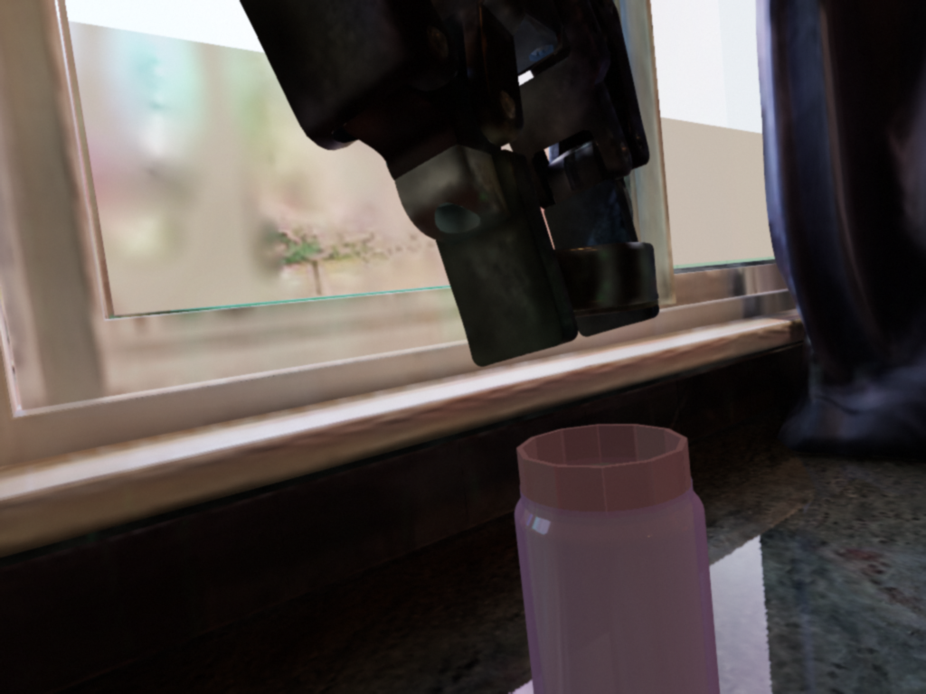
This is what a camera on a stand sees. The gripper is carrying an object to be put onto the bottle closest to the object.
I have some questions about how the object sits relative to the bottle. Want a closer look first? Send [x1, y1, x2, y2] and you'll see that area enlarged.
[420, 260, 760, 600]
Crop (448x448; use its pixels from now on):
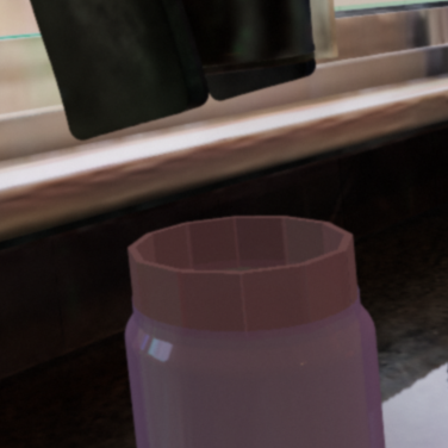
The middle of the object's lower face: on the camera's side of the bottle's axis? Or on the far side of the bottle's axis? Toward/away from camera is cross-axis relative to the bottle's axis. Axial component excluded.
far side
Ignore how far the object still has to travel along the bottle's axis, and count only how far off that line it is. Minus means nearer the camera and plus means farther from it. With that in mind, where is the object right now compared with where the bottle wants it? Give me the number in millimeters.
+3.0 mm
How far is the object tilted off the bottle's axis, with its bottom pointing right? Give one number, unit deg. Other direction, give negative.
0
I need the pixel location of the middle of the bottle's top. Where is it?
(236, 241)
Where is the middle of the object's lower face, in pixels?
(184, 71)
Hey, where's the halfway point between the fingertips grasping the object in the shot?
(214, 116)
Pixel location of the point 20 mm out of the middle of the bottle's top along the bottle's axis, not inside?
(225, 128)
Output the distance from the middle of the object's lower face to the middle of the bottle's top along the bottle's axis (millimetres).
30.6 mm
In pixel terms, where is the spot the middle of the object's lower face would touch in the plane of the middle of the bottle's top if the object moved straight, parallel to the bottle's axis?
(201, 238)
